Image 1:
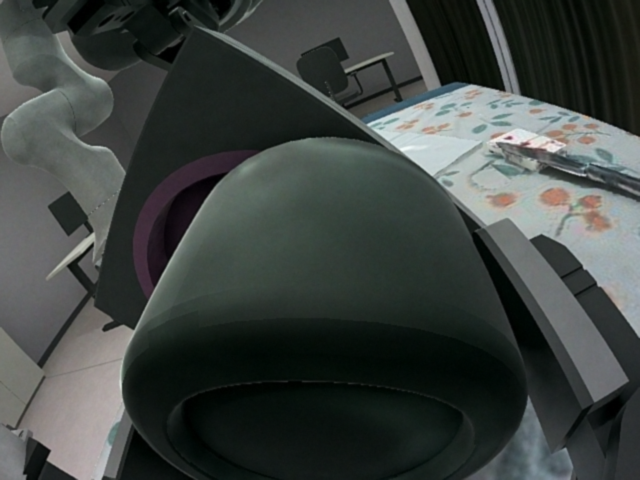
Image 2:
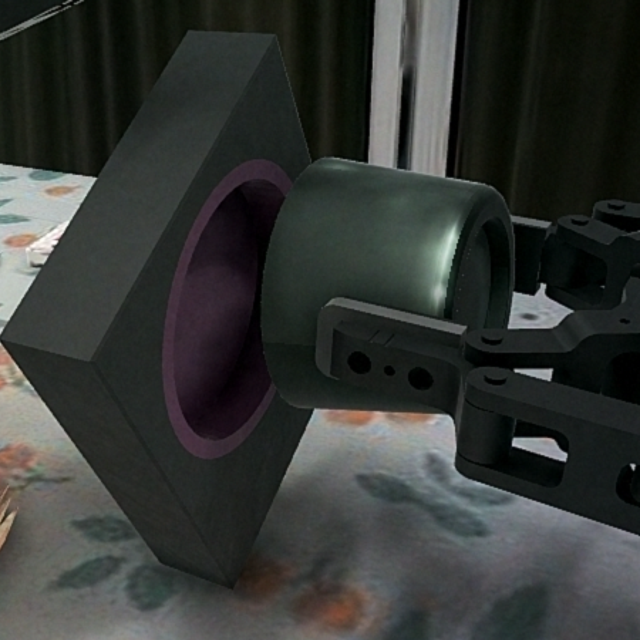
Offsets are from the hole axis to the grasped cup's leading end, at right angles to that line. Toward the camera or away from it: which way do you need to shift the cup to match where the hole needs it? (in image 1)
Away
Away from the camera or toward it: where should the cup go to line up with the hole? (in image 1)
Away from it
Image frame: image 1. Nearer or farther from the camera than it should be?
nearer
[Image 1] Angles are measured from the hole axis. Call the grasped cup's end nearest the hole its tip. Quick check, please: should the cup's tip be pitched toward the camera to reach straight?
Yes
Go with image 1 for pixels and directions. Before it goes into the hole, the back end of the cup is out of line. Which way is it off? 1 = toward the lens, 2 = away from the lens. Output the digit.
1
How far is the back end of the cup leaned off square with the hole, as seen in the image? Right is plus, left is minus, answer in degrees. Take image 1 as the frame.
-3°
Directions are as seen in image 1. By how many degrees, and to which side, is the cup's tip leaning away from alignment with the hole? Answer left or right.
3 degrees, right
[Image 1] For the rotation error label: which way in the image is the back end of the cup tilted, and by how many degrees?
Left, 3°
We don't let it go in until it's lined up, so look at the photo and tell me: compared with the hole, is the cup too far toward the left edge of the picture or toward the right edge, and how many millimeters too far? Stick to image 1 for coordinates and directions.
Toward the right edge, 20.5 mm
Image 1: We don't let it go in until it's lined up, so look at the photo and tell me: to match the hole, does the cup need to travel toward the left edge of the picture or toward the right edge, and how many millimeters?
Toward the left edge, 20.5 mm
